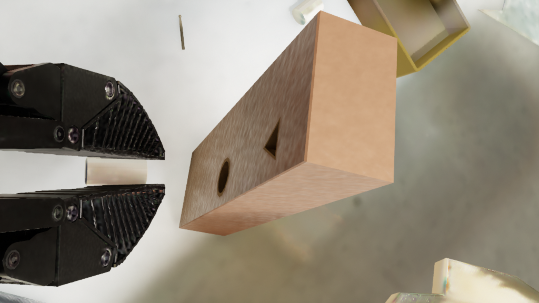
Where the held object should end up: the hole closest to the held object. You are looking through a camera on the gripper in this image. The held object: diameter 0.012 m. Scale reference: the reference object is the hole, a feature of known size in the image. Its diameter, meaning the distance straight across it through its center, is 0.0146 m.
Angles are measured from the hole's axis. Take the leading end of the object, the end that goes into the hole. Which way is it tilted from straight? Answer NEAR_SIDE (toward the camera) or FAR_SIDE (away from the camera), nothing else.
FAR_SIDE

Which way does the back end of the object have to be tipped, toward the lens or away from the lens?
Away from the lens

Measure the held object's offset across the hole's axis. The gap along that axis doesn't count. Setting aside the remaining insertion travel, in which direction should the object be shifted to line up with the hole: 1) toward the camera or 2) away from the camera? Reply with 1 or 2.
1

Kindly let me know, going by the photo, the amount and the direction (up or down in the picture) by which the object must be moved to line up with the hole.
Up, 4.7 mm

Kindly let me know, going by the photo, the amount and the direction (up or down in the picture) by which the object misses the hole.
Down, 4.7 mm

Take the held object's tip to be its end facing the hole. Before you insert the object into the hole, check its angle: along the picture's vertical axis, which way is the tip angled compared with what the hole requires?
Up
